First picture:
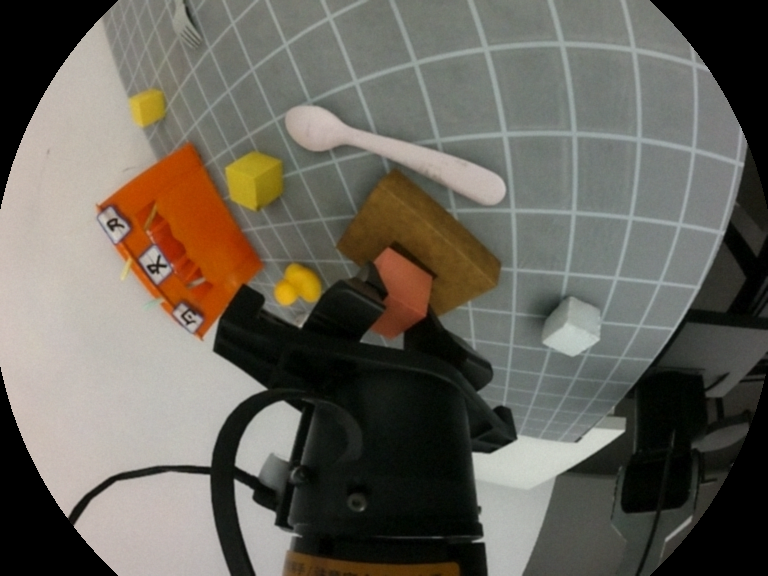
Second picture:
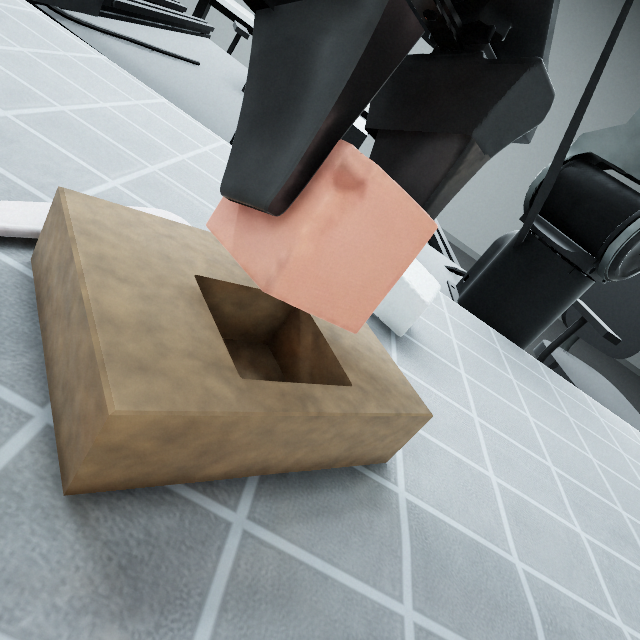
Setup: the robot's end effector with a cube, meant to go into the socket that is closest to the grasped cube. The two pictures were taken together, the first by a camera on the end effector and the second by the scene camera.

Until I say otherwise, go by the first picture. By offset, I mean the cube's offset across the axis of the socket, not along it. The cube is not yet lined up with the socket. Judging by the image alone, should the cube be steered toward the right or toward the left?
Toward the right
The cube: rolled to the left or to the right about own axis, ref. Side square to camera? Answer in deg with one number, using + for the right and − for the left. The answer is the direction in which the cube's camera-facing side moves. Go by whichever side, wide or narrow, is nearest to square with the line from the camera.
26
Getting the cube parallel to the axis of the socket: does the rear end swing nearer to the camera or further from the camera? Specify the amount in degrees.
8 degrees further
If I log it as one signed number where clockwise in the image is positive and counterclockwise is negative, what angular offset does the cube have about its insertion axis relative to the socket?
2°
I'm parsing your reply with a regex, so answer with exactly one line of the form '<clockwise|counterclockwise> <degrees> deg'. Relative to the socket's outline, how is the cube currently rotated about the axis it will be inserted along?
clockwise 2 deg
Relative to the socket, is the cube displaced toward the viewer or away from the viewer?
Toward the viewer
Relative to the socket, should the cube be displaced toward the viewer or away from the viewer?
Away from the viewer
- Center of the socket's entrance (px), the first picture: (402, 270)
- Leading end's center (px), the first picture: (394, 276)
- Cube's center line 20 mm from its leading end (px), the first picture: (389, 298)
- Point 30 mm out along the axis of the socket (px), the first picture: (385, 301)
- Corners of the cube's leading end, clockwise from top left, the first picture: (387, 246), (432, 276), (400, 301), (359, 276)
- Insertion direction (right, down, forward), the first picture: [0.42, -0.69, 0.59]
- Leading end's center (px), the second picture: (282, 281)
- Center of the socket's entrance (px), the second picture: (275, 331)
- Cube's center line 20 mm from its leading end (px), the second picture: (326, 218)
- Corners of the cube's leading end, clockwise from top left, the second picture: (202, 224), (295, 274), (359, 337), (262, 292)
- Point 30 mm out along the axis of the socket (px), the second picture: (337, 244)
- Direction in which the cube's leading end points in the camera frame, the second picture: [-0.58, 0.79, 0.19]
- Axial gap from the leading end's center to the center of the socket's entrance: 13 mm
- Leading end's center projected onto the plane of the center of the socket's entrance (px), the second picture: (258, 316)
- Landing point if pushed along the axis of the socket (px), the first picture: (402, 264)
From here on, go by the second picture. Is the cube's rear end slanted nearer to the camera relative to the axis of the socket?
No
